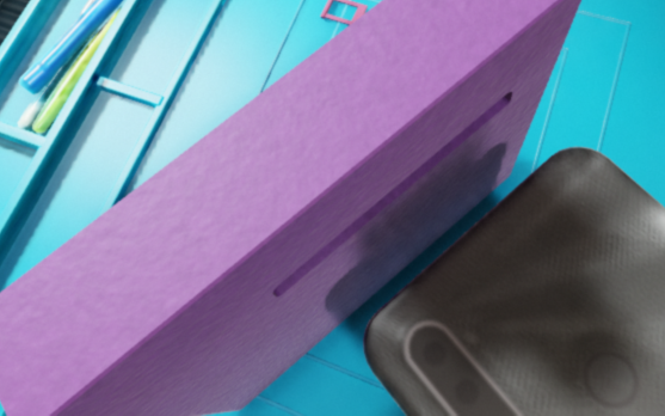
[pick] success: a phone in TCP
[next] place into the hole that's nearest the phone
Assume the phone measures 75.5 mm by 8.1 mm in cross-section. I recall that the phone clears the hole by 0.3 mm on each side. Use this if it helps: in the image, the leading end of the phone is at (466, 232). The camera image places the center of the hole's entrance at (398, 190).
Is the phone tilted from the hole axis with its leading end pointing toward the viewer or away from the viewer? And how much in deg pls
away, 0.2°
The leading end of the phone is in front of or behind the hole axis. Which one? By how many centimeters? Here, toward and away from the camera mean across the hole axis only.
behind, 0.60 cm
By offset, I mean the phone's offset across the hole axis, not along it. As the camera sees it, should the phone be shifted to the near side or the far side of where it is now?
the near side
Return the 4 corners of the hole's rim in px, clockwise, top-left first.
(269, 292), (514, 87), (509, 102), (278, 297)
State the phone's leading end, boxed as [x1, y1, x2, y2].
[362, 143, 564, 326]
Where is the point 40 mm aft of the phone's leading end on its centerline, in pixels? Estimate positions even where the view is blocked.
(596, 369)
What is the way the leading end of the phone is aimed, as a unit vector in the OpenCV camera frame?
[-0.63, -0.68, 0.37]
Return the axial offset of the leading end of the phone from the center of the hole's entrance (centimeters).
1.74 cm
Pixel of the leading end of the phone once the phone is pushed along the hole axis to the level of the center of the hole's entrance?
(418, 180)
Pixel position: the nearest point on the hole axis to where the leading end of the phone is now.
(447, 245)
